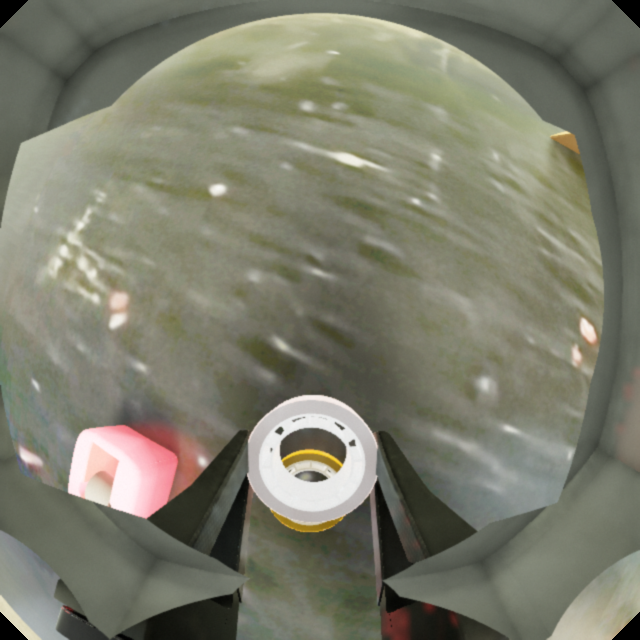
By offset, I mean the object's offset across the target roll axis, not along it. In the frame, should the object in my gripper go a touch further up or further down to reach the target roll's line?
down
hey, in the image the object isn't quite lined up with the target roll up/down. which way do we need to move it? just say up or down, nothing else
down
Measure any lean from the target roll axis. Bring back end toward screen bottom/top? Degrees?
Toward screen top, 8.2°
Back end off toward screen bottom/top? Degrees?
Toward screen bottom, 8.2°
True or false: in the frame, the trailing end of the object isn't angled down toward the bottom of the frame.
False
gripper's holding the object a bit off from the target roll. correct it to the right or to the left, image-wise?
to the left
